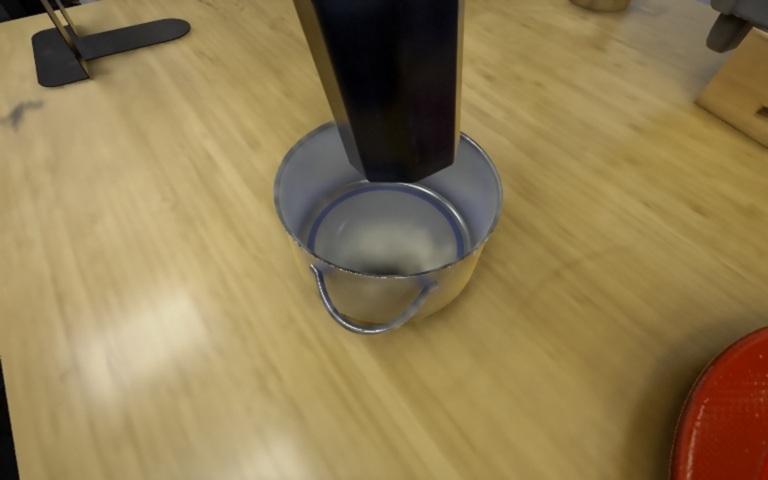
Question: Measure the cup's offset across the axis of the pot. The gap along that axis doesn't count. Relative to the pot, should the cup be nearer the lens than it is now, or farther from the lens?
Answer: Nearer
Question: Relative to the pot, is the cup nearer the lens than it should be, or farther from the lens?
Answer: Farther
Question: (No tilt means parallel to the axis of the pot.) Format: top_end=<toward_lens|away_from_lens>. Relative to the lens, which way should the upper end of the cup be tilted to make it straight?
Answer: top_end=toward_lens
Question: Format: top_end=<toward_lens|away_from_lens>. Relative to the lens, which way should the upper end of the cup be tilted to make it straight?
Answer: top_end=toward_lens
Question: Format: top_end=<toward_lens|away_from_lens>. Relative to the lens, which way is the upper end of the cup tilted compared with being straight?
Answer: top_end=away_from_lens
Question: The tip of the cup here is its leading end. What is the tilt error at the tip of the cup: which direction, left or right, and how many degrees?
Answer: Right, 12°
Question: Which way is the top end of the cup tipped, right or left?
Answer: It's tipped left.
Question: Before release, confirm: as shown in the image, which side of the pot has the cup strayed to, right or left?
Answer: Right
